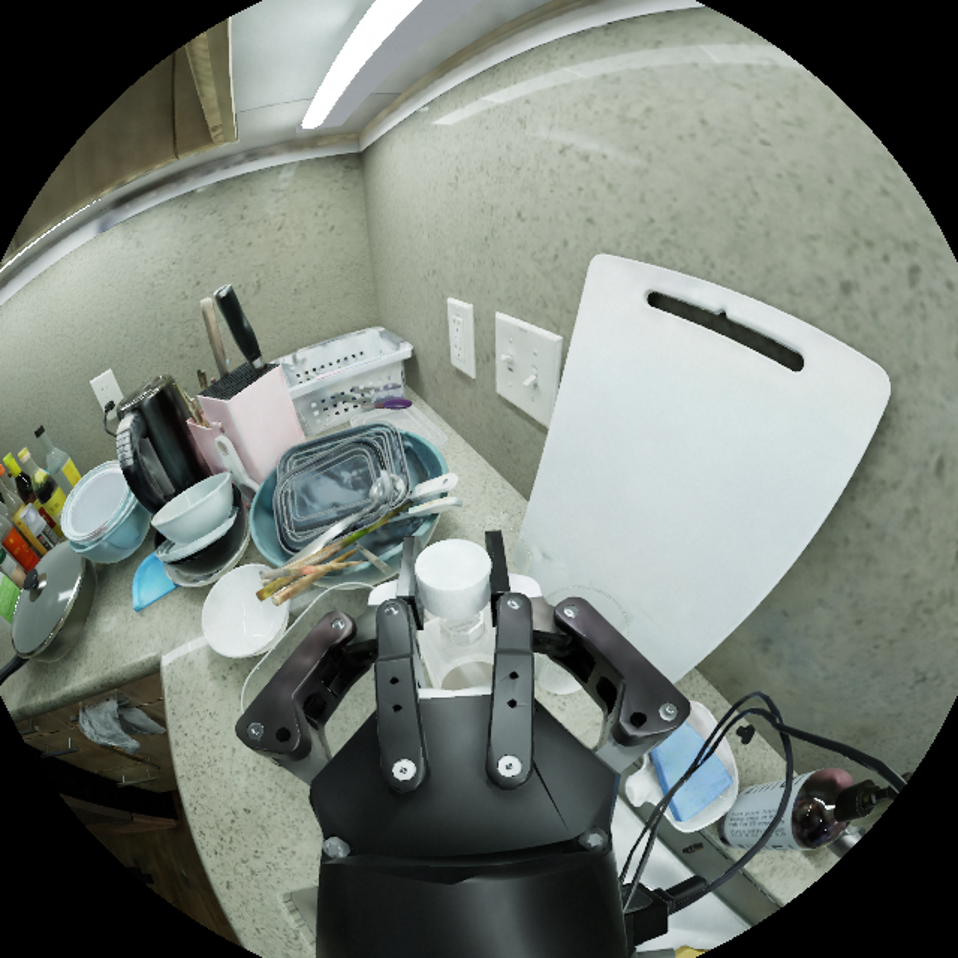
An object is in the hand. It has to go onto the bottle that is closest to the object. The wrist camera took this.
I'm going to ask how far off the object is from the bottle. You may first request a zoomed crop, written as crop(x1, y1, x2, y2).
crop(370, 550, 540, 720)
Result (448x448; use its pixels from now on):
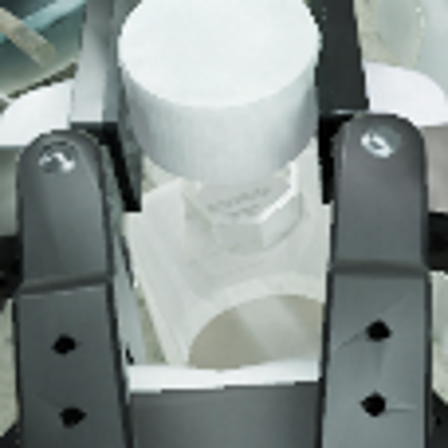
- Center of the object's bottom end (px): (225, 111)
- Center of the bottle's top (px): (239, 171)
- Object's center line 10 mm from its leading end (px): (220, 67)
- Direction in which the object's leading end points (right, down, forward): [0.03, 0.87, 0.50]
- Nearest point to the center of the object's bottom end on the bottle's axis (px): (221, 55)
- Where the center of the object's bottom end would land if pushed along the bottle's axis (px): (243, 219)

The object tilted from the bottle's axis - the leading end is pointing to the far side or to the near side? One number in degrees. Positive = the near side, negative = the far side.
+11.8

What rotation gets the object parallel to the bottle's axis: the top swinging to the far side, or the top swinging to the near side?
Near side

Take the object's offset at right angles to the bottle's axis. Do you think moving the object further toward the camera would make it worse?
Yes
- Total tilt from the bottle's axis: 12.0 degrees
